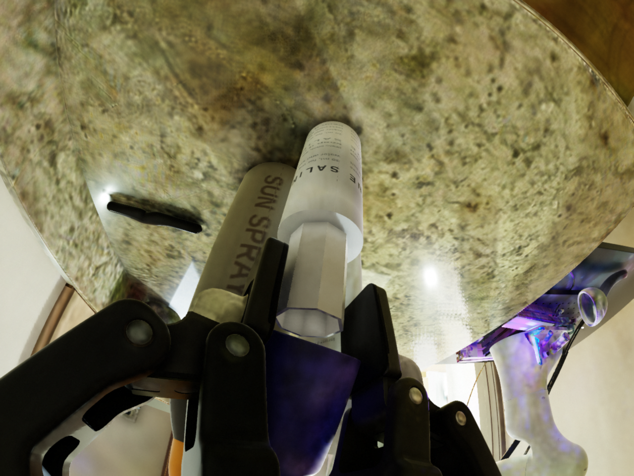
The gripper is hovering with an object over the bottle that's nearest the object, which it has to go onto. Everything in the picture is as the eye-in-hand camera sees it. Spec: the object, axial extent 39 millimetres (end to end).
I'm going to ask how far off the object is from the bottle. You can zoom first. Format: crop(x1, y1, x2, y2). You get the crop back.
crop(170, 246, 400, 476)
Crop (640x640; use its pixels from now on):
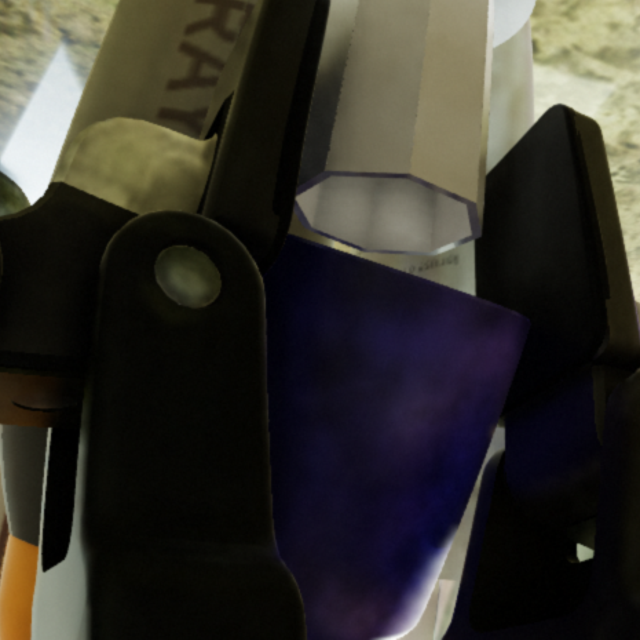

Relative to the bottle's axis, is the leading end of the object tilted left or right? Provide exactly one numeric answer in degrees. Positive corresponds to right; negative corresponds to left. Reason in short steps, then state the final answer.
Leading end at [380, 275]
30 mm back along its center line: [293, 517]
If it were straight, that would be at [342, 539]
The difference has a component of 54.8 px left
At about 9.66 px/mm, that's 54.8 / 9.66 = 5.7 mm
Its back end leans asin(5.7 / 30) = 11° that way, so its leading end points right
Answer: 11

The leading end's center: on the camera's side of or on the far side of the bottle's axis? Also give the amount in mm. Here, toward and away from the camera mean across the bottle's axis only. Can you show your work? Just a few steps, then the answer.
Leading end at [380, 275], bottle at [384, 217]
Gap along the axis ≈ 7.3 mm
Pushed straight on, it lands at [388, 217]
Its miss has a component of 0.8 px towards the camera
Scale that way ≈ 3.53 px/mm
Offset = 0.8 / 3.53 = 0.2 mm
Answer: camera's side, 0.2 mm

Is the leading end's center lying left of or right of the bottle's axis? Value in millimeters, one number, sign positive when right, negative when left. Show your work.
Leading end at [380, 275], bottle at [384, 217]
Gap along the axis ≈ 7.3 mm
Pushed straight on, it lands at [388, 217]
Its miss has a component of 4.1 px right
Scale that way ≈ 8.58 px/mm
Offset = 4.1 / 8.58 = 0.5 mm
Answer: 0.5

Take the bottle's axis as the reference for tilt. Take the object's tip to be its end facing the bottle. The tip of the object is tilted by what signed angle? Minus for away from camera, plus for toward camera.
+17°

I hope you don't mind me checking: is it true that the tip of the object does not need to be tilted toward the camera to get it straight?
Yes
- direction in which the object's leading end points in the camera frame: [0.31, -0.85, 0.42]
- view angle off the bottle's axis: 65 degrees
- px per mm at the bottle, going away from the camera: 3.5
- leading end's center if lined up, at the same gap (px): [375, 275]
